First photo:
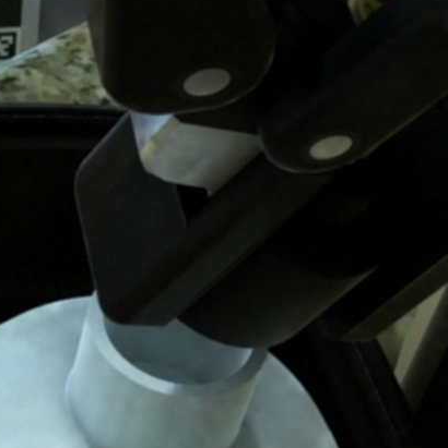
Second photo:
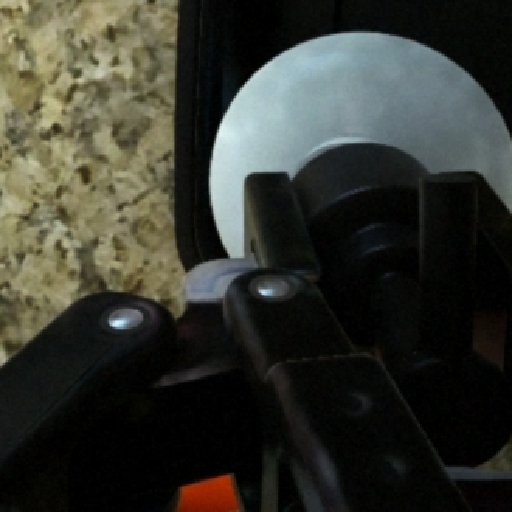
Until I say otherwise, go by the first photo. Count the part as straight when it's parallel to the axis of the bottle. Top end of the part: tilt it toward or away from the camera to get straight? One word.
away
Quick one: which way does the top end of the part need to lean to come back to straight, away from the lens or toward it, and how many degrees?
Away from the lens, 7.1°
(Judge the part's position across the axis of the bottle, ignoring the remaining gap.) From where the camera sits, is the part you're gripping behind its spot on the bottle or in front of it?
Behind
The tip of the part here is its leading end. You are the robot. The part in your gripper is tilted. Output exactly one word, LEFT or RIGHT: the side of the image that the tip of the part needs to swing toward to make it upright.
RIGHT
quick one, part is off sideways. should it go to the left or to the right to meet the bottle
to the left
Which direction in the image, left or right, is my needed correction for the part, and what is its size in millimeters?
Left, 2.1 mm
